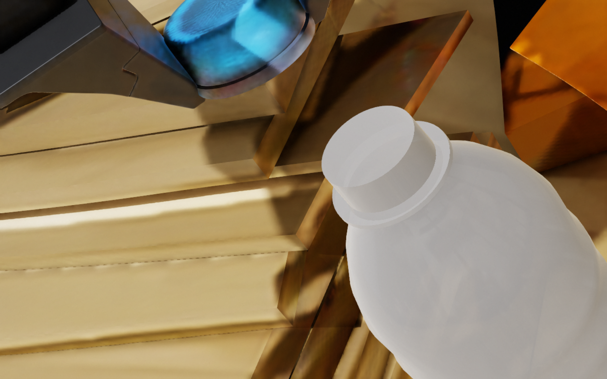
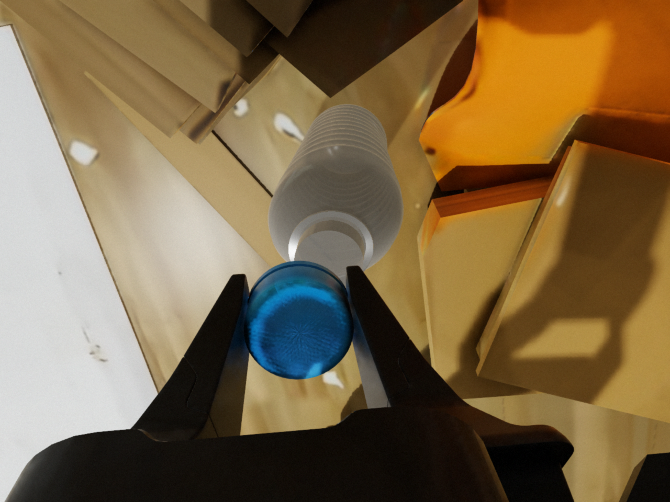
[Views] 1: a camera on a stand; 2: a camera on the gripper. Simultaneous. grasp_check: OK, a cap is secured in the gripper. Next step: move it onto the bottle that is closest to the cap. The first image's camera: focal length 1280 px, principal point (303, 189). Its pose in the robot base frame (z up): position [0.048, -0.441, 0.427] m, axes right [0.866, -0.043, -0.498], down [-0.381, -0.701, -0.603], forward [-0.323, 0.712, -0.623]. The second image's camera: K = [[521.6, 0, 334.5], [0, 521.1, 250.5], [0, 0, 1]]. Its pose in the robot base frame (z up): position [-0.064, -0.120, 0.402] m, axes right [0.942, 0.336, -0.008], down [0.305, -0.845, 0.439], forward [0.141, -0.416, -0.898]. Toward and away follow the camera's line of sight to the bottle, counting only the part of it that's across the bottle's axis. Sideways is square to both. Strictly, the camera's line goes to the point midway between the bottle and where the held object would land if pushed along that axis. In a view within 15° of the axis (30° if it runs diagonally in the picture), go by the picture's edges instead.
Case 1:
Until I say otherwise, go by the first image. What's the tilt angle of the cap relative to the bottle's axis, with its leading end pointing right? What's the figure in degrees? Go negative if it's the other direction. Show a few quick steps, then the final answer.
Leading end at (254, 55)
10 mm back along its center line: (233, 21)
If it were straight, that would be at (231, 26)
The difference has a component of 4.0 px right
At about 4.38 px/mm, that's 4.0 / 4.38 = 0.9 mm
Its rear end leans asin(0.9 / 10) = 5° that way, so its leading end points left
=> -5

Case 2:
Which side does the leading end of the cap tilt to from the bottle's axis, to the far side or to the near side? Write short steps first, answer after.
Leading end at (254, 55)
10 mm back along its center line: (233, 21)
If it were straight, that would be at (231, 26)
The difference has a component of 3.4 px to the far side
At about 2.27 px/mm, that's 3.4 / 2.27 = 1.5 mm
Its rear end leans asin(1.5 / 10) = 9° that way, so its leading end points to the near side
=> Near side
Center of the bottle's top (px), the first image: (367, 145)
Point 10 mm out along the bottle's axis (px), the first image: (348, 120)
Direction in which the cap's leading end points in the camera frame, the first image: [0.47, 0.73, 0.50]
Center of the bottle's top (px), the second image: (328, 261)
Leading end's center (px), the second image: (299, 309)
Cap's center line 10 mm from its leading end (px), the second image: (299, 323)
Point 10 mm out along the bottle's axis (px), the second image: (328, 274)
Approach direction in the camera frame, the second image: [0.01, -0.44, 0.90]
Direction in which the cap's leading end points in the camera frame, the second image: [-0.08, -0.29, 0.95]
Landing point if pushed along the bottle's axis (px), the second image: (306, 253)
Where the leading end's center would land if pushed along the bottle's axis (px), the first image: (335, 158)
